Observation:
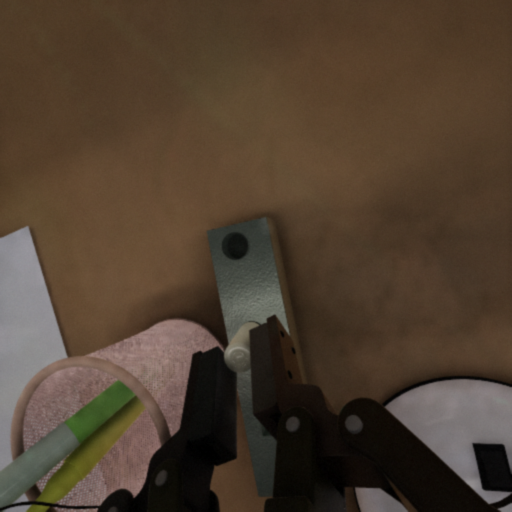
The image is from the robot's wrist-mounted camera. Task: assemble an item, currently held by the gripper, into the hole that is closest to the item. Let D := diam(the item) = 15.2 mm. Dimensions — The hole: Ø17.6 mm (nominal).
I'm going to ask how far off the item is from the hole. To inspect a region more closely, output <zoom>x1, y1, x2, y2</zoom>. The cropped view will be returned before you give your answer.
<zoom>190, 270, 290, 370</zoom>
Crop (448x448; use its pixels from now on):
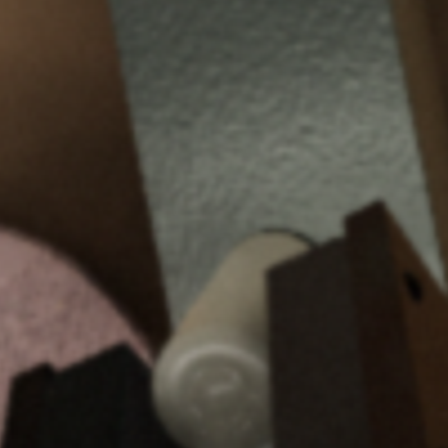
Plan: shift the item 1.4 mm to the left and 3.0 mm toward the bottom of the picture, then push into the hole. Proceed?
Not yet. Tilt the item's tail end 4.8 degrees to the left, pivoting on its leading end. Then make that move, and slide it straight in.
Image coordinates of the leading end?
(275,287)
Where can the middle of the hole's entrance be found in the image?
(280,291)
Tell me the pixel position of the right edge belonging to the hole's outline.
(341,295)
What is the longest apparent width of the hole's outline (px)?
128 px
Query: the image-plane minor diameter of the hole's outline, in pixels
119 px
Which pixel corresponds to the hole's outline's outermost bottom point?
(280,354)
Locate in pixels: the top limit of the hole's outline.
(279,228)
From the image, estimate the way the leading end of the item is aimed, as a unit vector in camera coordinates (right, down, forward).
[0.14, -0.04, 0.99]
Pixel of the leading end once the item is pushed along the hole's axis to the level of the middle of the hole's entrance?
(289,270)
